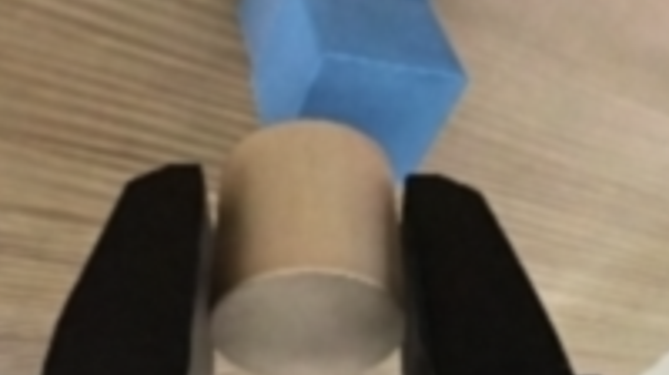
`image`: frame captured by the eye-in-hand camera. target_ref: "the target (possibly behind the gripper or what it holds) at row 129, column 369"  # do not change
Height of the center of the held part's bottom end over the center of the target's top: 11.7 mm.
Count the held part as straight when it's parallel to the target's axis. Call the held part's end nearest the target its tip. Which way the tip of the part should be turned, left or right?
It should be turned to the left.

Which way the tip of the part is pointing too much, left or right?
It points too much to the right.

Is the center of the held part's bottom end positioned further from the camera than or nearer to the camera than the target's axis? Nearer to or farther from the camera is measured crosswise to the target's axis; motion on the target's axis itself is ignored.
nearer

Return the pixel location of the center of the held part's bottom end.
(307, 178)

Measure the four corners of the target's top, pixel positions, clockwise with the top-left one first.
(323, 56), (473, 81), (408, 190), (268, 175)

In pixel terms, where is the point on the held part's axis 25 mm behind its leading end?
(307, 306)

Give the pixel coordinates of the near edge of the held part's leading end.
(285, 118)

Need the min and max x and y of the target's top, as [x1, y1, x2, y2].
[268, 56, 473, 190]

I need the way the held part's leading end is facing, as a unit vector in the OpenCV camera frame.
[-0.03, -0.68, 0.73]

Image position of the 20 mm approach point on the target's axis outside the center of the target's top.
(400, 212)

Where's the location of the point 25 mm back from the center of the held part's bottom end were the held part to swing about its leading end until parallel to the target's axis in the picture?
(341, 302)

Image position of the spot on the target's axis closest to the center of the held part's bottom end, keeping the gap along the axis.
(386, 175)

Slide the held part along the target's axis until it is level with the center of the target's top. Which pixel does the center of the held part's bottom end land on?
(294, 130)
